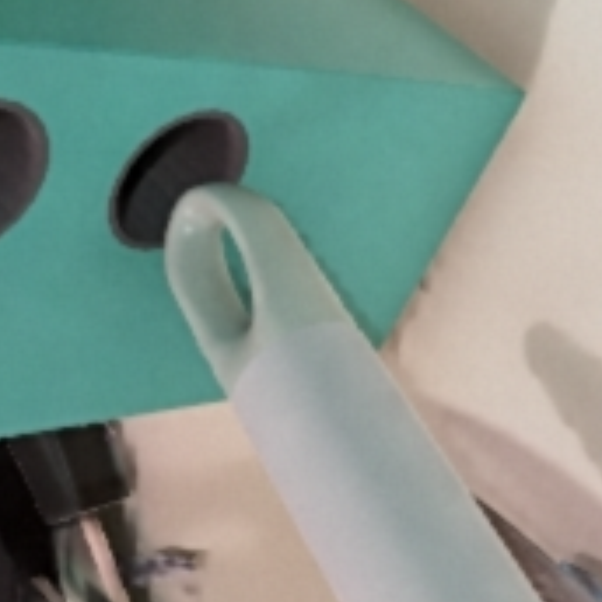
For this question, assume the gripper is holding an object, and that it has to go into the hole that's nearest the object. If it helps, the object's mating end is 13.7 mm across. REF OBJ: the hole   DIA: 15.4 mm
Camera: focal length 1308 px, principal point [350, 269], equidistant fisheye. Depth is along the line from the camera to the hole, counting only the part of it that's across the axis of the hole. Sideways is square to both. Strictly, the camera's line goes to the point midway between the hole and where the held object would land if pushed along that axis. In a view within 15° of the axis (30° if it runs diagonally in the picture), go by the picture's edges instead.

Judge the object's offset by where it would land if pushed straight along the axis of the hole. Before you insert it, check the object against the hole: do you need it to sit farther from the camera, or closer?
Closer
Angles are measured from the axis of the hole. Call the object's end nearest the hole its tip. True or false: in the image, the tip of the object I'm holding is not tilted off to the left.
True
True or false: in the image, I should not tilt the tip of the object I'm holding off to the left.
False
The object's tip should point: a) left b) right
a
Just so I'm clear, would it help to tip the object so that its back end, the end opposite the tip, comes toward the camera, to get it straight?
No
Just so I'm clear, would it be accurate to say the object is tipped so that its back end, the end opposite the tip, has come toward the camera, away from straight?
Yes
